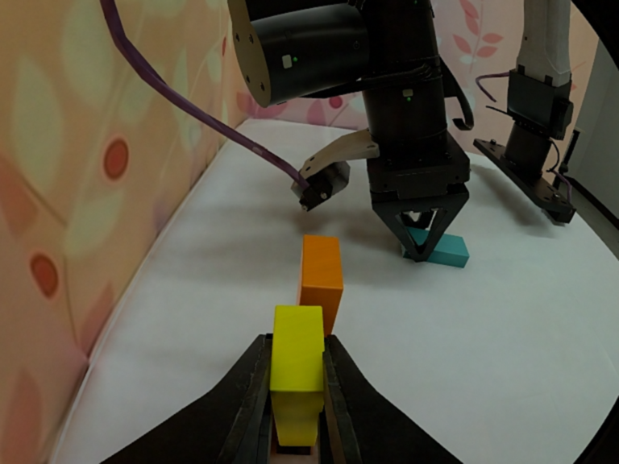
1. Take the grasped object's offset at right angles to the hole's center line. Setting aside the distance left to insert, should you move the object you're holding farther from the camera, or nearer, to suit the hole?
Nearer

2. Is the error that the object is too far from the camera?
Yes

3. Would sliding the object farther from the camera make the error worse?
Yes

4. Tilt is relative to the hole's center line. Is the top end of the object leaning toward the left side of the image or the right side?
Left side

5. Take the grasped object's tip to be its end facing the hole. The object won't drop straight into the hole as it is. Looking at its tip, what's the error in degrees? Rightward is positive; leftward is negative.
+4°

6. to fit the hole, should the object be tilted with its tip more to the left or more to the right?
left

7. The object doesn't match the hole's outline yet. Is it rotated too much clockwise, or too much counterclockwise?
It's rotated too much counterclockwise.

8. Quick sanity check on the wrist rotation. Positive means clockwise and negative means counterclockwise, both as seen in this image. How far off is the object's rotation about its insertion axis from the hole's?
-2°
